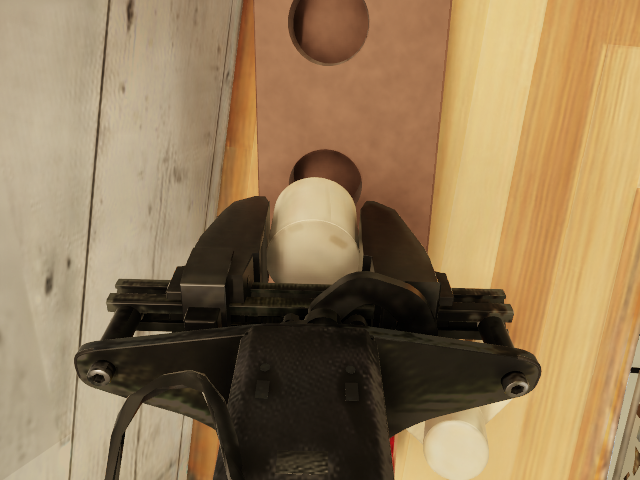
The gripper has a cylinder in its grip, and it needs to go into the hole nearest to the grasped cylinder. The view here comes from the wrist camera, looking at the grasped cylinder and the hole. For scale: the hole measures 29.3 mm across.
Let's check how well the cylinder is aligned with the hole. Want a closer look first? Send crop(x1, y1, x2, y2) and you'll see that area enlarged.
crop(210, 110, 400, 300)
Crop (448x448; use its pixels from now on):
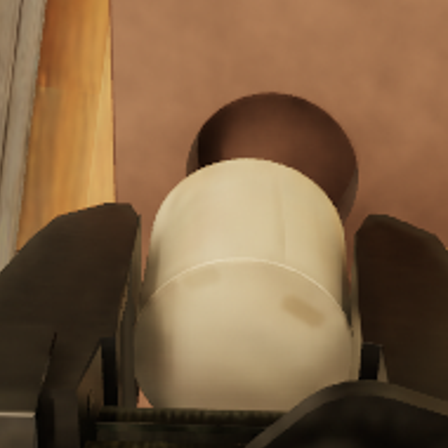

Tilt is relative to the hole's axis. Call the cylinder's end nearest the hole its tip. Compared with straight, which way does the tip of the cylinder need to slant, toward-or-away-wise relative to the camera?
Away from the camera

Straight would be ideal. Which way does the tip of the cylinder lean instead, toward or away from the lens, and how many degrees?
Toward the lens, 9°

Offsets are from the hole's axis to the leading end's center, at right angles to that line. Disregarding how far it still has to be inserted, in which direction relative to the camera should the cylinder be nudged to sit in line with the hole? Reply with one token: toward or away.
toward

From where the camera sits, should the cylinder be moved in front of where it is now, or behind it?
in front

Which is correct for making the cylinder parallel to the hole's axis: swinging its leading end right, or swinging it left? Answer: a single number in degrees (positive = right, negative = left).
4

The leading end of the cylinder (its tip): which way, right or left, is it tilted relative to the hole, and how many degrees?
Left, 4°

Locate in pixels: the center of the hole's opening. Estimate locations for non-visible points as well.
[271, 178]

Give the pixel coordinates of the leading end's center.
[248, 246]

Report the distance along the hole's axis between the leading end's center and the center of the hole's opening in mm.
30.9 mm

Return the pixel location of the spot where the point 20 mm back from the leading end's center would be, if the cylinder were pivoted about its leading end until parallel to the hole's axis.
[237, 294]

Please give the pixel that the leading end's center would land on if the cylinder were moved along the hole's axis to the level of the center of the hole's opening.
[260, 188]

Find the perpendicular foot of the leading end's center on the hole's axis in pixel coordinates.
[260, 235]
